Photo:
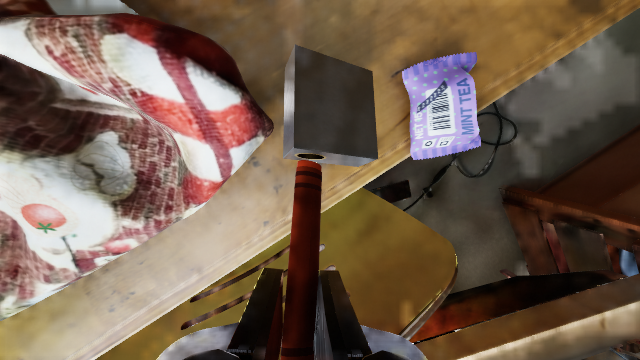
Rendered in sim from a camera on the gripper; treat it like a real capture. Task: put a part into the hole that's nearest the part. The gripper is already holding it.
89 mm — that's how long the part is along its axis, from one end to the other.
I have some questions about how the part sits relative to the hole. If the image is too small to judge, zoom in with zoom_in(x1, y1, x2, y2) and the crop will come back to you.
zoom_in(240, 110, 400, 270)
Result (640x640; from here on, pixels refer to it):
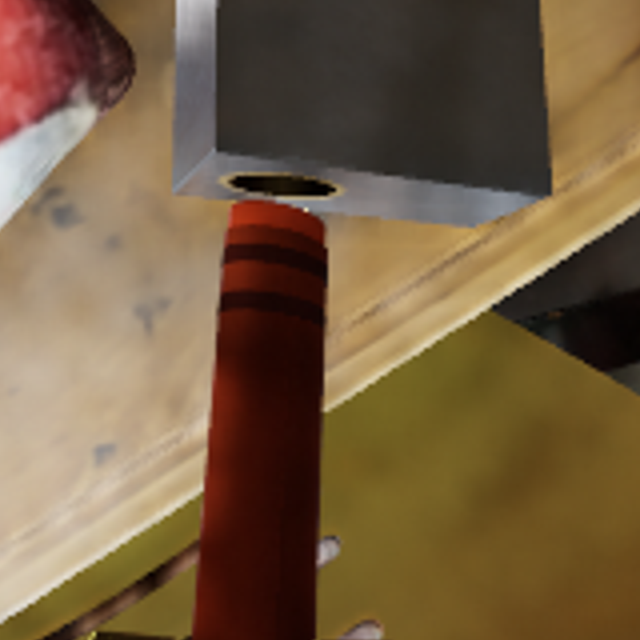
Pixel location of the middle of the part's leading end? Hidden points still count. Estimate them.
(278, 215)
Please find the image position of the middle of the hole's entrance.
(283, 186)
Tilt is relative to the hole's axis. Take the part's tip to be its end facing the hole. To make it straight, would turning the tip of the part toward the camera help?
Yes
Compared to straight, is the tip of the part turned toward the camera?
No
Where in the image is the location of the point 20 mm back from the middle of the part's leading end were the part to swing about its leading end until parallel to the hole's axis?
(279, 399)
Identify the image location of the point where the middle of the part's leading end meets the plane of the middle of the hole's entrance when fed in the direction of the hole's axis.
(278, 178)
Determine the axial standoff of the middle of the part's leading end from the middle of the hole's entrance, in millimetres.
4.2
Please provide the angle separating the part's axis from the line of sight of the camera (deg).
64
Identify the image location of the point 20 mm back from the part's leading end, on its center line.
(268, 393)
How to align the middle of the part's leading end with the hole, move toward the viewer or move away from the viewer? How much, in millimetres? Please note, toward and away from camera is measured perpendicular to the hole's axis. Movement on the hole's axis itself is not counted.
3.1 mm away
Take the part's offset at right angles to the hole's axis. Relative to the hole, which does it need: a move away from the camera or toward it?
away
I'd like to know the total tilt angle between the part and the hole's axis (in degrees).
12
